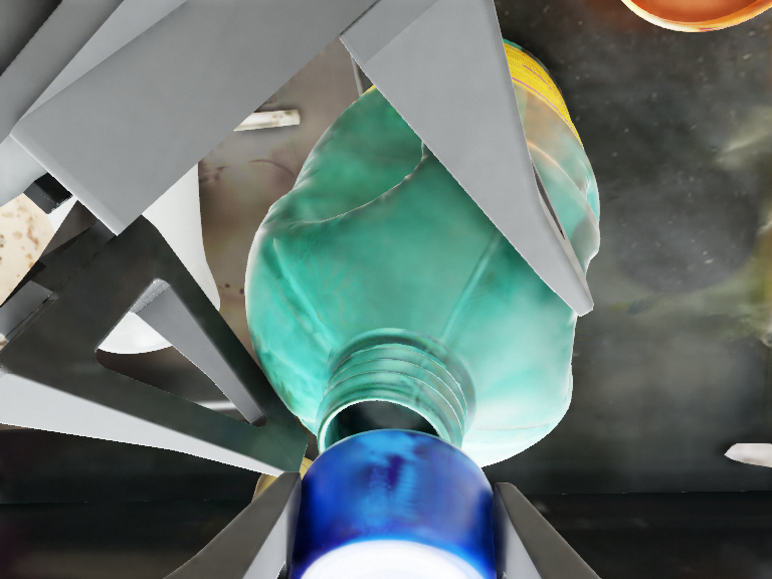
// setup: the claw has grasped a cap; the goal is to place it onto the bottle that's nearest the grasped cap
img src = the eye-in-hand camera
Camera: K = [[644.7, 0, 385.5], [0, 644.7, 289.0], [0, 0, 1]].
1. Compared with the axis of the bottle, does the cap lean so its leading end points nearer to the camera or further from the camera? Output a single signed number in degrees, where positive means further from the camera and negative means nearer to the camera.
-2

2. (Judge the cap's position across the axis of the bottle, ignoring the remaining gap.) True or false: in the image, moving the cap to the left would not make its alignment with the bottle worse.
True

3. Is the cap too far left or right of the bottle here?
right

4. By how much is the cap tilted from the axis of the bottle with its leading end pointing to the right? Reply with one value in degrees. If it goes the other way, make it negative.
-8
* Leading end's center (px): (395, 500)
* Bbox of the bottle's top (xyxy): [315, 395, 452, 505]
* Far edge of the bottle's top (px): (371, 502)
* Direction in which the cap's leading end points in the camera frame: [0.04, -0.50, 0.87]
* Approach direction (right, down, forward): [0.17, -0.43, 0.89]
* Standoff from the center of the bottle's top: 12.0 mm
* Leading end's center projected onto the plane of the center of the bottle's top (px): (405, 456)
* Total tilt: 8°
